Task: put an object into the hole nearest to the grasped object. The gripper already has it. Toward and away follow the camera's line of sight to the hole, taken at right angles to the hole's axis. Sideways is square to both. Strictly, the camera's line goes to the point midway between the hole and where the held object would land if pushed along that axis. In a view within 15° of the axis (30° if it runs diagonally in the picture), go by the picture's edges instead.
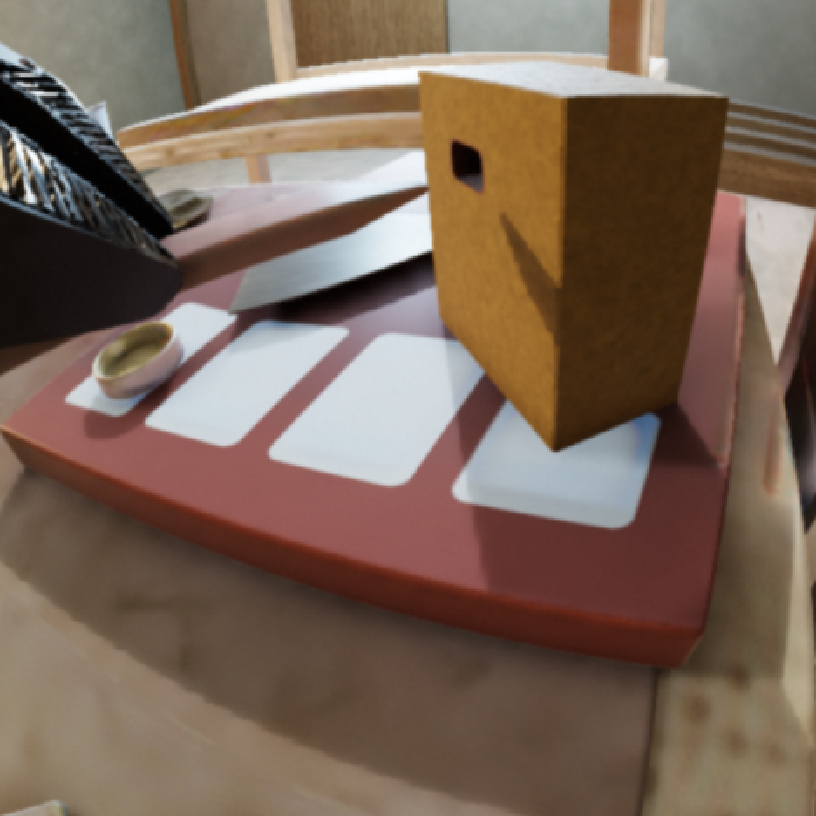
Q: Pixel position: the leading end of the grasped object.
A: [426, 186]
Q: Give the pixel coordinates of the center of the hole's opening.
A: [466, 165]
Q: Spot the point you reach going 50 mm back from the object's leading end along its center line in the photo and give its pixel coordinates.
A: [220, 246]
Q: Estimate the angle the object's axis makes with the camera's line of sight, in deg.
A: 67°
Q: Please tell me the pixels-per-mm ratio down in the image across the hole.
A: 3.7
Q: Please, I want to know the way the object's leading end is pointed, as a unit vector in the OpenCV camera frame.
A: [0.83, -0.37, 0.42]
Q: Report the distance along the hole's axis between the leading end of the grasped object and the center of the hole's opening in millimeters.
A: 14.2 mm
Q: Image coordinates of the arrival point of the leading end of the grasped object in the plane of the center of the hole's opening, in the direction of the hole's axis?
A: [480, 176]
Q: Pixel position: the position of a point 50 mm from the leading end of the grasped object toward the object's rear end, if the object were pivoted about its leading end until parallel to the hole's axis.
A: [219, 241]
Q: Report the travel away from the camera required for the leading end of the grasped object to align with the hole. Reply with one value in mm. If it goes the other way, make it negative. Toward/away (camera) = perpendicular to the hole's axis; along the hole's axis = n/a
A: 8.2
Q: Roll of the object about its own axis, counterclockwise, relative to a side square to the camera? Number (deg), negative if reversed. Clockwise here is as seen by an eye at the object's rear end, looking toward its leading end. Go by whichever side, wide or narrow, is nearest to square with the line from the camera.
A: -24
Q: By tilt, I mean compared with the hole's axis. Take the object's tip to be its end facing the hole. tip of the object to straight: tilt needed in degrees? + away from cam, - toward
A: -5°
